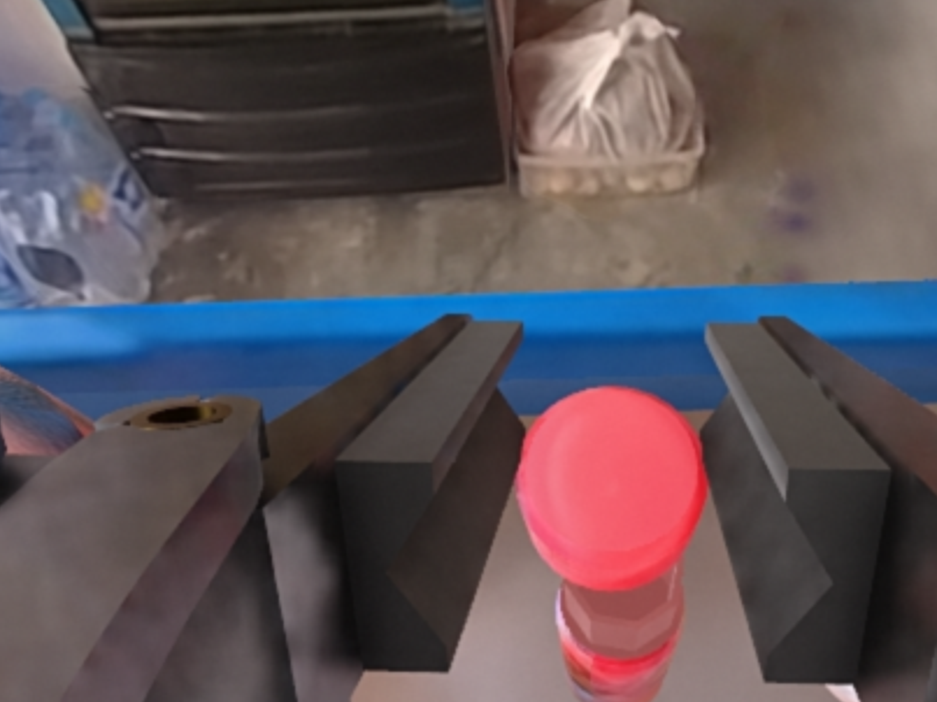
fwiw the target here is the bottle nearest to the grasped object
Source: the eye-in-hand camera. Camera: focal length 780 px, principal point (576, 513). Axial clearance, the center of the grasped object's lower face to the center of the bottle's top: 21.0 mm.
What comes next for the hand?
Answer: Tilt the grasped object's tail end 7 degrees away from the viewer, pivoting on its bottom. Move the grasped object 3.4 mm to the right and 3.7 mm toward the viewer. Then slide it straight on.
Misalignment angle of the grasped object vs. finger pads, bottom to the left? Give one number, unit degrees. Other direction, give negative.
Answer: 0
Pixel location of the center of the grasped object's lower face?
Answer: (610, 507)
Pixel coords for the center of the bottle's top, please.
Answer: (624, 570)
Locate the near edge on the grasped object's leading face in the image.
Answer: (604, 591)
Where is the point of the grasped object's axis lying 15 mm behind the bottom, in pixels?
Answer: (611, 478)
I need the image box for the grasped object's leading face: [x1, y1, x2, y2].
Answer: [525, 427, 696, 591]
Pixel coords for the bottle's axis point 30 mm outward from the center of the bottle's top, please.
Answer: (631, 506)
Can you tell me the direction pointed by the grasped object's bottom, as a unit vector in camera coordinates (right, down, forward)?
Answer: [0.03, 0.28, 0.96]
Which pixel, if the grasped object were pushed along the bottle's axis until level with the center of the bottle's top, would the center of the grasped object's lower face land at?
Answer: (608, 550)
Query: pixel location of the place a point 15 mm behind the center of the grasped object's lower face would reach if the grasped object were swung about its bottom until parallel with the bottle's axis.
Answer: (612, 467)
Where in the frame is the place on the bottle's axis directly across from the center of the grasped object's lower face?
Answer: (629, 528)
